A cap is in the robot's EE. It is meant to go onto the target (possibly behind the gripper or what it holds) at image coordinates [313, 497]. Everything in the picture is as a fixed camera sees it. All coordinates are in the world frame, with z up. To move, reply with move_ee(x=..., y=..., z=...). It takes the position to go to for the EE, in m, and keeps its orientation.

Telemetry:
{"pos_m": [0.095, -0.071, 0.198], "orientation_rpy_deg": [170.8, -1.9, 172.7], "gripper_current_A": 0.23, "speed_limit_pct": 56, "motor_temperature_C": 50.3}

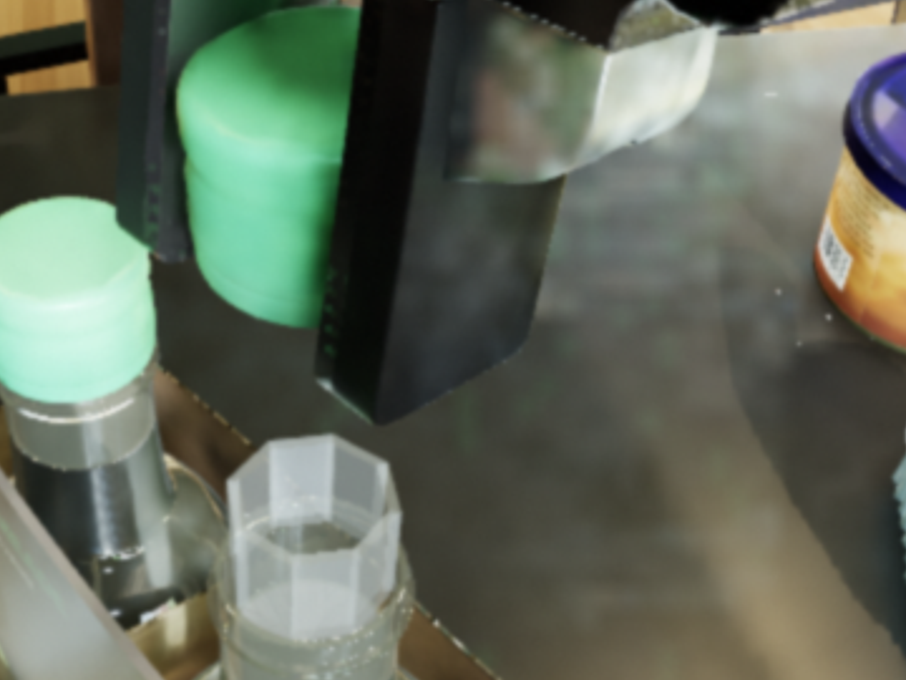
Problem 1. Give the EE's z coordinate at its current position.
0.198

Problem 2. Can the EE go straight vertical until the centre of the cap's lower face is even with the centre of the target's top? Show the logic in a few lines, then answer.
Now at [0.095, -0.071, 0.198]
Move by [0.000, 0.000, -0.038]
x: 0.095 + 0.000 = 0.095
y: -0.071 + 0.000 = -0.071
z: 0.198 - 0.038 = 0.160
Answer: move_ee(x=0.095, y=-0.071, z=0.160)
